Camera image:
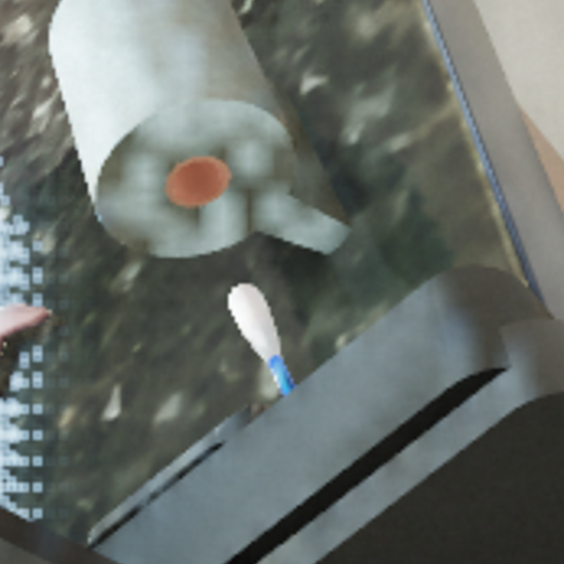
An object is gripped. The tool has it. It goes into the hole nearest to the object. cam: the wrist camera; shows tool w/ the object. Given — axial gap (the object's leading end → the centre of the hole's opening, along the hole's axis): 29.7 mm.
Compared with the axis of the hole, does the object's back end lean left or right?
Right
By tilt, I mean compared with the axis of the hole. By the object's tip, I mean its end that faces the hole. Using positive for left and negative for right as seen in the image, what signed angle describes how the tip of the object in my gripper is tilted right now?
4°
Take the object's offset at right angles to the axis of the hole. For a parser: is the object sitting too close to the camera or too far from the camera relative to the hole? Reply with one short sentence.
It is too close to the camera.
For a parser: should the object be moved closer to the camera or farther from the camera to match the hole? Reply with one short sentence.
It should be moved farther from the camera.
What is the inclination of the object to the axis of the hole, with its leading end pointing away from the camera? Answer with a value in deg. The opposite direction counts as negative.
-1
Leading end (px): [239, 289]
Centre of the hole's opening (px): [197, 182]
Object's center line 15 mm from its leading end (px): [271, 353]
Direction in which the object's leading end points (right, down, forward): [-0.39, -0.63, 0.67]
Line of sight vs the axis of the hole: 43°
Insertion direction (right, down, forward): [-0.32, -0.65, 0.69]
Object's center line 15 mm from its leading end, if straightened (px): [264, 355]
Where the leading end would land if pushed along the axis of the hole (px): [197, 174]
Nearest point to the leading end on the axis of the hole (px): [240, 296]
